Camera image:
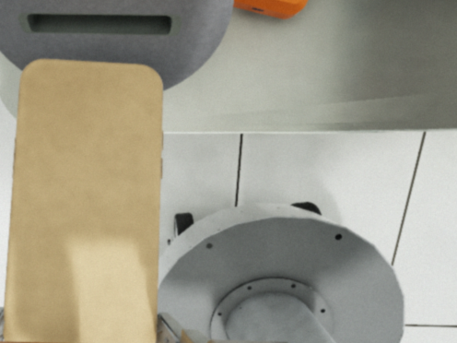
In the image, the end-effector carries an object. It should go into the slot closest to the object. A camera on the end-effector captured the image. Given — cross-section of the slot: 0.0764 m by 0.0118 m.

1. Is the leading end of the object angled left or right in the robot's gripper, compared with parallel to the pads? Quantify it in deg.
Right, 1 degree
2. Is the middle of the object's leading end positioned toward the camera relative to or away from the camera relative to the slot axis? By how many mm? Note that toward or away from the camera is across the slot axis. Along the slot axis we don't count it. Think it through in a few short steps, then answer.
Leading end at (92, 65), slot at (97, 24)
Gap along the axis ≈ 20.7 mm
Pushed straight in, it lands at (97, 30)
Its miss has a component of 6.6 px away from the camera
Scale that way ≈ 1.52 px/mm
Offset = 6.6 / 1.52 = 4.3 mm
Answer: Away, 4.3 mm
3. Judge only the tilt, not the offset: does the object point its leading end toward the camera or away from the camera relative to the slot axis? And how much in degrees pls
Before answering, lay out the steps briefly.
Leading end at (92, 65)
50 mm back along its center line: (88, 156)
If it were straight, that would be at (80, 153)
The difference has a component of 1.6 px away from the camera
At about 0.86 px/mm, that's 1.6 / 0.86 = 1.9 mm
Its rear end leans asin(1.9 / 50) = 2° that way, so its leading end points toward the camera
Answer: Toward, 2 degrees
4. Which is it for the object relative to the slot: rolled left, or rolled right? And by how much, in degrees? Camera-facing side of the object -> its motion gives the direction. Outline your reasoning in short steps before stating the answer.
Across its leading end, its midline runs from (35, 62) to (149, 68)
Matched to the slot, that would run from (36, 67) to (150, 63)
So it's rolled about 8° right
Answer: Right, 8 degrees
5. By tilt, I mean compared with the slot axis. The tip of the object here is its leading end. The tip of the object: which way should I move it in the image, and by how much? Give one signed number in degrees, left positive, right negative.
-5°
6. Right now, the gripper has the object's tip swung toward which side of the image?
Left
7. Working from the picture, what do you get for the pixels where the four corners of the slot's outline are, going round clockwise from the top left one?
(25, 13), (172, 15), (170, 34), (31, 32)
